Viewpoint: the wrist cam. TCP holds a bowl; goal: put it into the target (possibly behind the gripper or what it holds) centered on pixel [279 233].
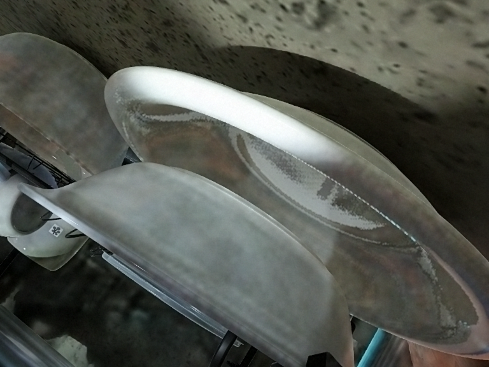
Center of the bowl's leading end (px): (243, 225)
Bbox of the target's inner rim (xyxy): [123, 102, 477, 343]
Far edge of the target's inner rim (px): (258, 257)
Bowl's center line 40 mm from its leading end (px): (196, 296)
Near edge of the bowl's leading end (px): (252, 202)
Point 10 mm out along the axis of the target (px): (269, 249)
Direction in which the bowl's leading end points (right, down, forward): [0.54, -0.80, 0.27]
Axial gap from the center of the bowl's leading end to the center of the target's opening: 10 mm
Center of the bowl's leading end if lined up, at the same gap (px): (269, 248)
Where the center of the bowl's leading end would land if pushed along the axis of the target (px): (253, 209)

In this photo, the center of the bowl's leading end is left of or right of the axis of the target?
Left

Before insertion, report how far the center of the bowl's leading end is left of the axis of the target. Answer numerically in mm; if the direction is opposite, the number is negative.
17

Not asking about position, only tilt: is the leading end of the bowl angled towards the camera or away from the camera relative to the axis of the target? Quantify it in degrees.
0 degrees

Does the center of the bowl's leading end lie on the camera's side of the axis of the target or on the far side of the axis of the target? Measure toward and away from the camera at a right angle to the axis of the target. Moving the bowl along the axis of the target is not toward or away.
Camera's side

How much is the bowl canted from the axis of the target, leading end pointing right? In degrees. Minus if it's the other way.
-1
